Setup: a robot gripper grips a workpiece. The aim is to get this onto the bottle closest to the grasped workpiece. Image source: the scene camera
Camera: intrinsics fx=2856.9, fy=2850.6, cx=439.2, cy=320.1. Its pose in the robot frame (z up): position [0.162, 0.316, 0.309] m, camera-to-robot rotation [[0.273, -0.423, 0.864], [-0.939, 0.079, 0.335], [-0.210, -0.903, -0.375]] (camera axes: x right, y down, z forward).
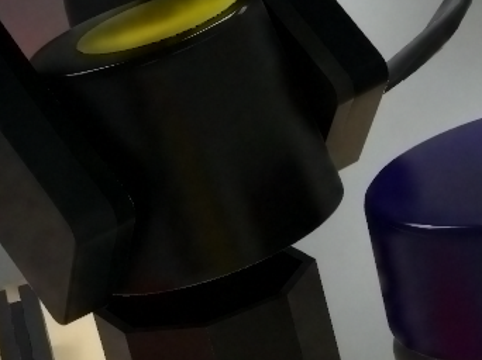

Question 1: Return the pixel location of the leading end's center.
[214, 233]

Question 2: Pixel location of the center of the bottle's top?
[204, 285]

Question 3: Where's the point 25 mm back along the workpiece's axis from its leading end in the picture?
[142, 36]

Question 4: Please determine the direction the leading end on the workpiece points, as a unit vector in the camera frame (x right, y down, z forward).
[0.30, 0.88, 0.36]

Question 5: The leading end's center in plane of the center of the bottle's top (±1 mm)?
no

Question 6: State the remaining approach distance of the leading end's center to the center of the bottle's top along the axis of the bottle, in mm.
5 mm

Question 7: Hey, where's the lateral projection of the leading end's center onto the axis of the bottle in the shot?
[194, 248]

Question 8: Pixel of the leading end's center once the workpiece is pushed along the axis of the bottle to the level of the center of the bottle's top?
[224, 270]

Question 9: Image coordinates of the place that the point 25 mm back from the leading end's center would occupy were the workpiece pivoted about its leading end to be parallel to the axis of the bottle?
[161, 32]

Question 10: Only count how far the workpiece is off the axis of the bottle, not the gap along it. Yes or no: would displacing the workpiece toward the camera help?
Yes

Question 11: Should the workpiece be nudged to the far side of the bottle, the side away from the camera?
No

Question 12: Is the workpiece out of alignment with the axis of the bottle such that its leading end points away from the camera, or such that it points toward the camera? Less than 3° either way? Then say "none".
none

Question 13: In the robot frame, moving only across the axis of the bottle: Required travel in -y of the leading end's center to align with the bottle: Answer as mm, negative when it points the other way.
-1

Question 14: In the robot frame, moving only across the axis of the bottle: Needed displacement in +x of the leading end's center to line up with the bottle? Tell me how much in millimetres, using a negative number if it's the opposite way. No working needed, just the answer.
-4

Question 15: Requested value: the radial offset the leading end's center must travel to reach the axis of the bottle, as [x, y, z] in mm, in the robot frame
[-3.9, 1.1, 0.0]

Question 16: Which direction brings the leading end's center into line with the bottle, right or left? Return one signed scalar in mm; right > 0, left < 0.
-3

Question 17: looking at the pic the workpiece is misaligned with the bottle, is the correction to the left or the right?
to the left
